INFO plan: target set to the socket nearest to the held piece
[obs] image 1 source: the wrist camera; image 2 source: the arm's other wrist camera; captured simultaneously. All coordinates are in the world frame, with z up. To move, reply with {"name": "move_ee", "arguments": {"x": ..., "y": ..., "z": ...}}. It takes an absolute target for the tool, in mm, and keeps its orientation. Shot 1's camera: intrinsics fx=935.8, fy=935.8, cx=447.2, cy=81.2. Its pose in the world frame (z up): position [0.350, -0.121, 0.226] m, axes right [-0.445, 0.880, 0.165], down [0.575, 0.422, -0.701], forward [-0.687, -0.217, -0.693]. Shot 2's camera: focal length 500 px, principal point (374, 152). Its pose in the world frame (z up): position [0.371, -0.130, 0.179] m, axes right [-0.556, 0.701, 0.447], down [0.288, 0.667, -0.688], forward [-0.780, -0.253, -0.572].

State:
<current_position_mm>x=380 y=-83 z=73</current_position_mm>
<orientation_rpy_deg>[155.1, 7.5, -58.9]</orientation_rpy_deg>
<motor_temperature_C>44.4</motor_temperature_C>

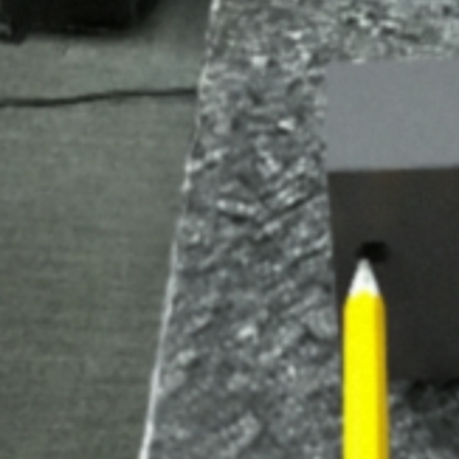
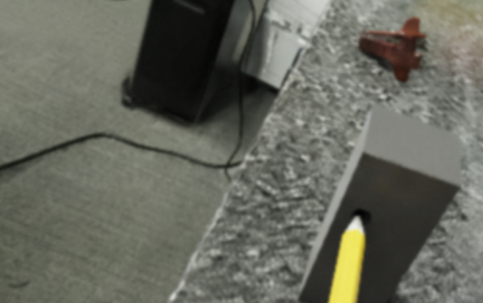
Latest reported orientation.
[155.1, 7.5, -58.9]

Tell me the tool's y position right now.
-83
